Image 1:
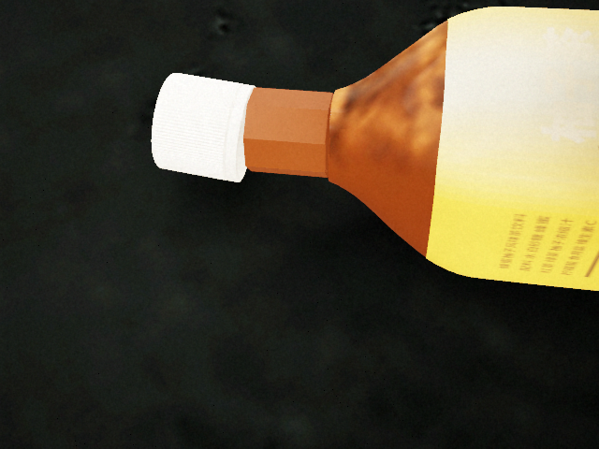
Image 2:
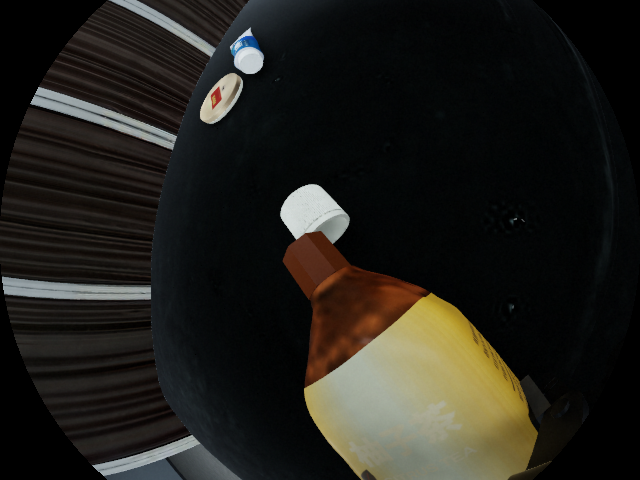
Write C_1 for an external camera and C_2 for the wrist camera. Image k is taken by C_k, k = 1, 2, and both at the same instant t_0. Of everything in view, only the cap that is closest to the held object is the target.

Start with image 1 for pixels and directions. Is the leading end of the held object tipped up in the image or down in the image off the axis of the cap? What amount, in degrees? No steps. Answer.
down, 5°

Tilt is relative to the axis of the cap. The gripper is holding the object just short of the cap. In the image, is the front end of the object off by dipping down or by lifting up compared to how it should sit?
down

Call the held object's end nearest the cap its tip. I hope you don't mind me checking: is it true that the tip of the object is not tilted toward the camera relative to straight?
Yes

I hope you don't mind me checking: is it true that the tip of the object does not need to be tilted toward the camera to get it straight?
No

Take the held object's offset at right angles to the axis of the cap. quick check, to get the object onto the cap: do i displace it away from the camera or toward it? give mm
away from the camera, 18.0 mm

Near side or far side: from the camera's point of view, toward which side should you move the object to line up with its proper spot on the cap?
Far side
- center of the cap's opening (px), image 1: (247, 134)
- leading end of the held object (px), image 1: (252, 129)
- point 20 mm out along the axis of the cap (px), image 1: (312, 146)
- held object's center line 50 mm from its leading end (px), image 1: (435, 143)
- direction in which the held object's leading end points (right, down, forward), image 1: [-0.99, -0.09, 0.14]
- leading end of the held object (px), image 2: (304, 249)
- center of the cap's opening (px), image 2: (327, 234)
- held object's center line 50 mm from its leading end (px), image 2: (375, 339)
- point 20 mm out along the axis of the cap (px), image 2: (351, 263)
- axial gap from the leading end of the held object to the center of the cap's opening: 4.2 mm
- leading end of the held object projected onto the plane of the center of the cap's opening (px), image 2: (300, 243)
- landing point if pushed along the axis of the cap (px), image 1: (237, 127)

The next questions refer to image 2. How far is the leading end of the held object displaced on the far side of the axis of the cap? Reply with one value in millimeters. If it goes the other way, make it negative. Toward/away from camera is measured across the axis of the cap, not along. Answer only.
-12.3
